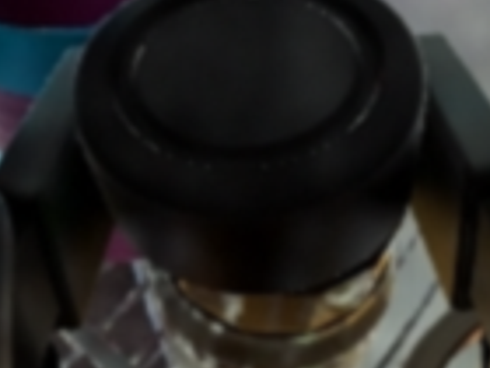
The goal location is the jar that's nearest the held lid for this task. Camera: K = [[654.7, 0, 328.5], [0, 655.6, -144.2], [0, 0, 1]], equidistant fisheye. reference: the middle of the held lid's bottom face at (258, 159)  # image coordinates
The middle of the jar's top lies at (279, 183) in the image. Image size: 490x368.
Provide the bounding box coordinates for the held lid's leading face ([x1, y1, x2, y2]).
[104, 54, 415, 296]

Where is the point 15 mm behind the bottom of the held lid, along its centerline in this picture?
(248, 86)

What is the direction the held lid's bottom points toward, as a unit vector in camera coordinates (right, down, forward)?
[0.01, 0.90, 0.44]

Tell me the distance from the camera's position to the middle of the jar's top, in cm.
10.1 cm

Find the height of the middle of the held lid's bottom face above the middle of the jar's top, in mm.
7.0 mm

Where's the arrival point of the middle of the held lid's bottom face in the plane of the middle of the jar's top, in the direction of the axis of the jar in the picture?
(257, 185)

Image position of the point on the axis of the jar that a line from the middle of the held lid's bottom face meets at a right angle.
(281, 157)

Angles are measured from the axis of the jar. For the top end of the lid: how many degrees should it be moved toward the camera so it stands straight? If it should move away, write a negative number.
+2°

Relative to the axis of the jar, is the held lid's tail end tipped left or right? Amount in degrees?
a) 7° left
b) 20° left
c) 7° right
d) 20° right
a

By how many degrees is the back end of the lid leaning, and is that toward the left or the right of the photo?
7°, toward the left.
